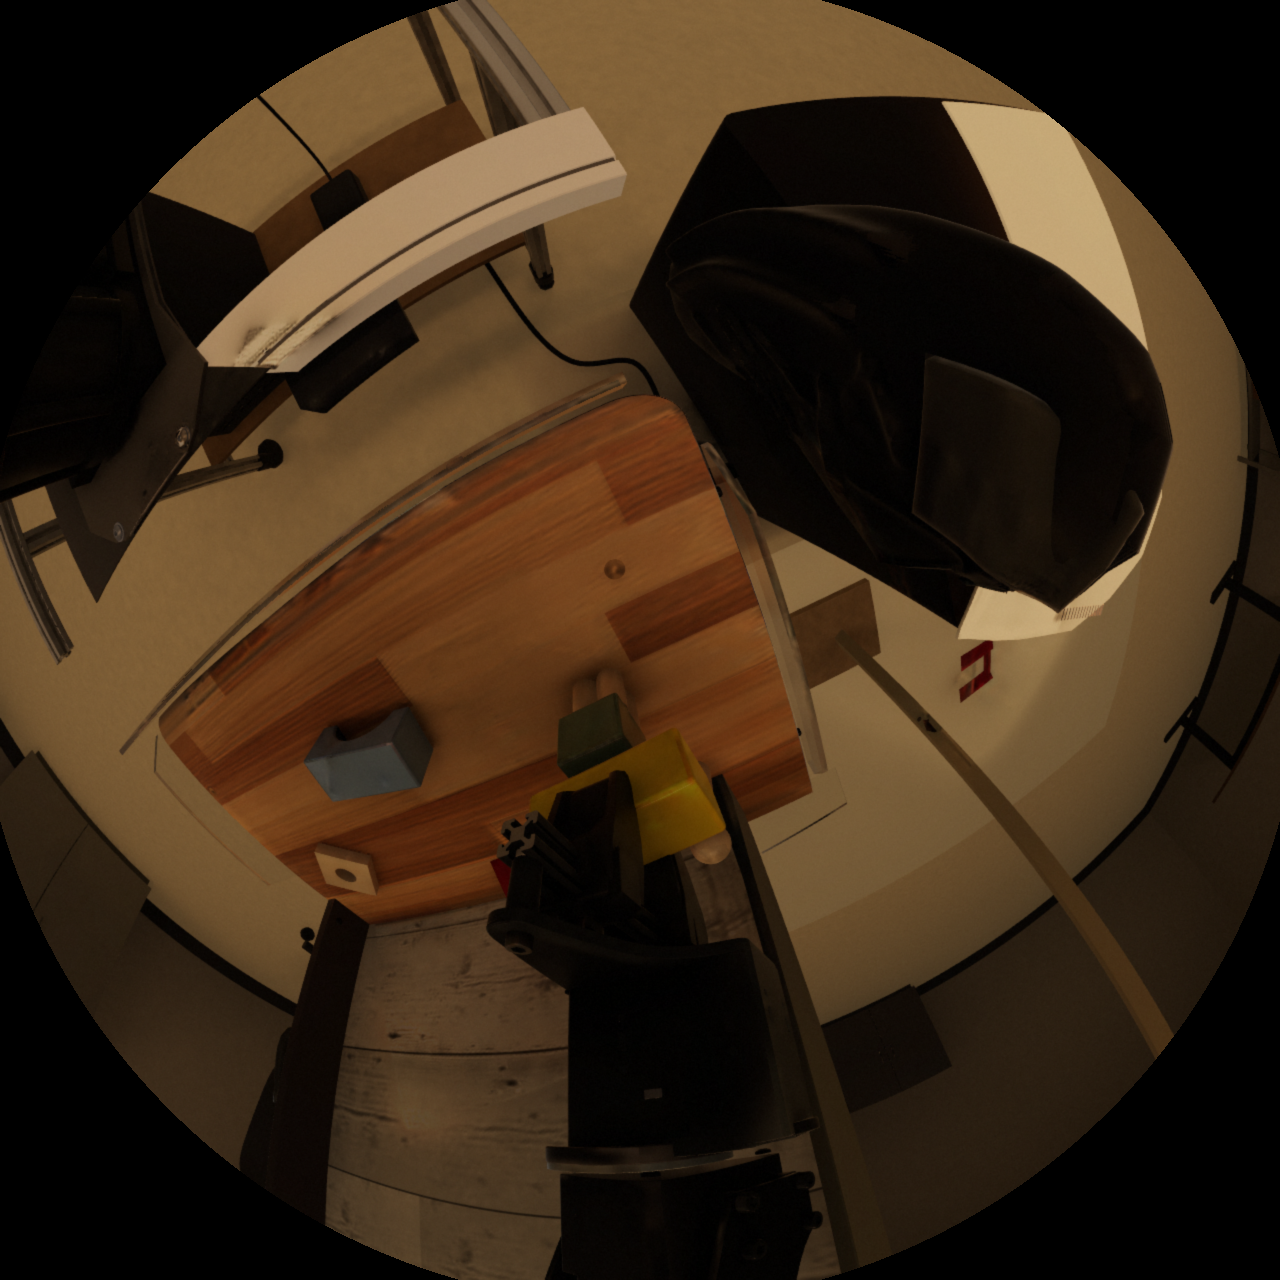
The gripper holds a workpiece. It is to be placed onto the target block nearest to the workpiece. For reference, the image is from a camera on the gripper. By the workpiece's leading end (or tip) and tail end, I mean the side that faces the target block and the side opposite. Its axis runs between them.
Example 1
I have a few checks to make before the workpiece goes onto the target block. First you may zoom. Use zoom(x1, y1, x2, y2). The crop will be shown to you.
zoom(450, 660, 750, 960)
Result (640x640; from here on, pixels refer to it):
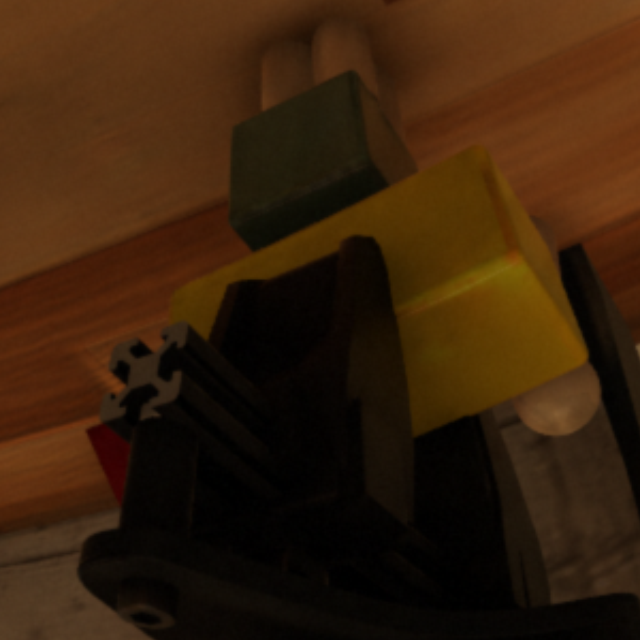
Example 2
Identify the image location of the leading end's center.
x=359, y=271
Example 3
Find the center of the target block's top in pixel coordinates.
x=335, y=244
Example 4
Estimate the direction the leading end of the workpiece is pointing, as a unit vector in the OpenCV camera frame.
[-0.13, -0.41, 0.90]
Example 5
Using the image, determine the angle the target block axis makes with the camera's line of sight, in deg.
44°
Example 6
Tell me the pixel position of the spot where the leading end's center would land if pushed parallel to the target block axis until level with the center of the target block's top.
x=355, y=241
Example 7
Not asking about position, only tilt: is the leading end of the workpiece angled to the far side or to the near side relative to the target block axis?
Far side
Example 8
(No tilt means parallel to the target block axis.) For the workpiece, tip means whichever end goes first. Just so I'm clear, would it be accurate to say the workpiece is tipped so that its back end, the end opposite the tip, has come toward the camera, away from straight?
Yes
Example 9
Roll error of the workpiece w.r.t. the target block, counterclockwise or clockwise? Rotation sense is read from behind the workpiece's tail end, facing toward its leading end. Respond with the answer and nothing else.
Counterclockwise
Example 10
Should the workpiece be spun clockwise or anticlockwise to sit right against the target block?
clockwise
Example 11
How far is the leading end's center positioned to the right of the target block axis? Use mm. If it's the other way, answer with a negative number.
4
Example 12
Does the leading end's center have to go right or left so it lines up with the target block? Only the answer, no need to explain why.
Left
